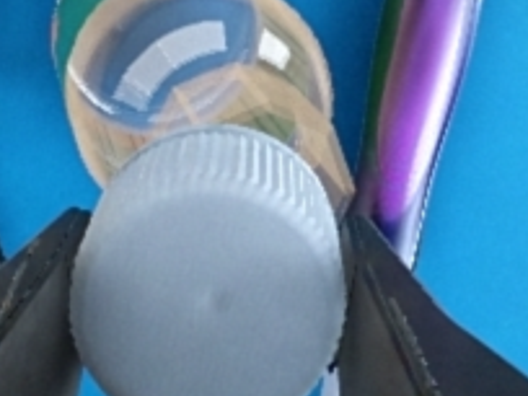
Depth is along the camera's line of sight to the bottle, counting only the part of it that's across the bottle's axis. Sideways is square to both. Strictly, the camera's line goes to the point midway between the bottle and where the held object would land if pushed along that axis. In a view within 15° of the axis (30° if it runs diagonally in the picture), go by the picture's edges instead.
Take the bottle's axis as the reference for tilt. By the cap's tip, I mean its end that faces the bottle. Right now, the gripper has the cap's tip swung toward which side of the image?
Right
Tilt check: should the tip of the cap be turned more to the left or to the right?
left
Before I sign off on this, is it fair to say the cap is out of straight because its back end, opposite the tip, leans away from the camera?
No
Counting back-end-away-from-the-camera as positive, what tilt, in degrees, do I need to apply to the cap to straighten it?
11 degrees
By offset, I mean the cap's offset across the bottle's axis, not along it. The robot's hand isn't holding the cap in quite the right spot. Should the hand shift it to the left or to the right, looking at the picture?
It should shift it to the right.
